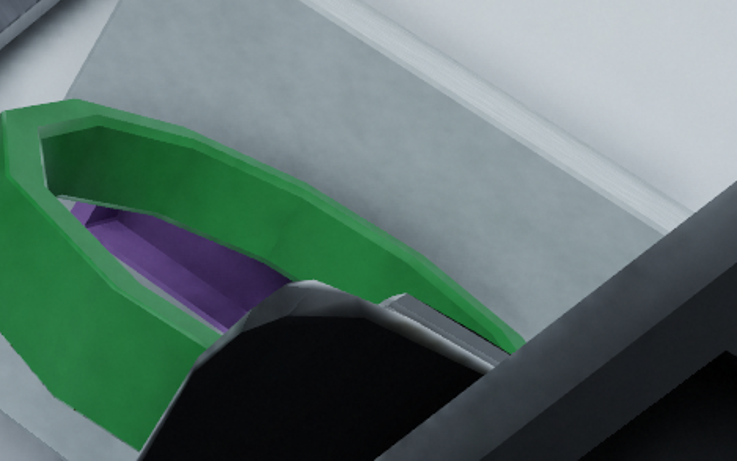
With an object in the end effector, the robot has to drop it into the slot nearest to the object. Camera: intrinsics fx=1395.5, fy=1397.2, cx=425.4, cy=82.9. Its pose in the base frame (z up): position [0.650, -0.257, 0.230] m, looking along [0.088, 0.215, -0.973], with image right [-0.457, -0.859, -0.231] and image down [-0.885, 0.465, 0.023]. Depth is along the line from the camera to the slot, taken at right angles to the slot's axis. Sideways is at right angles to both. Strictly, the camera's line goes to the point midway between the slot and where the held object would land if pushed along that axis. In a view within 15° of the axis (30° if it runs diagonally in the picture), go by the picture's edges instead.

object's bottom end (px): (343, 254)
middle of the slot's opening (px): (270, 289)
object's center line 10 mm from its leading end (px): (328, 267)
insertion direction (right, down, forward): [0.23, -0.02, 0.97]
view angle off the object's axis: 15.8 degrees
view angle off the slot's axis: 21.9 degrees
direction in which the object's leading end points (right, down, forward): [0.15, -0.06, 0.99]
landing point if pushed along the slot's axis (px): (357, 247)
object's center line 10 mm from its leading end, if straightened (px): (322, 265)
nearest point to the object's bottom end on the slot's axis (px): (253, 298)

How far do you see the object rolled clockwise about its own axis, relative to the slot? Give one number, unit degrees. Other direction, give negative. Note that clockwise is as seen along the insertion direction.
-1.0

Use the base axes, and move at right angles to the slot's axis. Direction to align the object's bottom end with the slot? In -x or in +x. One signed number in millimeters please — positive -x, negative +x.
-0.4

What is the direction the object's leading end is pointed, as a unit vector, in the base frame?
[0.07, 0.06, -1.00]

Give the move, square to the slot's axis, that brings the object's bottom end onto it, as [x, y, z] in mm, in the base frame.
[0.4, 15.1, 0.0]

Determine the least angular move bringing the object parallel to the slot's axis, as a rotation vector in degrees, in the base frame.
[-3, 4, 0]

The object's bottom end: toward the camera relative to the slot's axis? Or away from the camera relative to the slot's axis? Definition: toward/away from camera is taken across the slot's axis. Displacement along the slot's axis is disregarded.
toward

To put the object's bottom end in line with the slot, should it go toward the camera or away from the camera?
away

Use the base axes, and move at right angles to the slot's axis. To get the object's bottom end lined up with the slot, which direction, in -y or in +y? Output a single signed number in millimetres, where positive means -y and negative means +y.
-15.1

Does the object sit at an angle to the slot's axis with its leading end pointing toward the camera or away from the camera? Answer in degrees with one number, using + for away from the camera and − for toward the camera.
3.3

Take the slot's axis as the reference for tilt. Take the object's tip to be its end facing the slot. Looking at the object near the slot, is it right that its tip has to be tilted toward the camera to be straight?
Yes
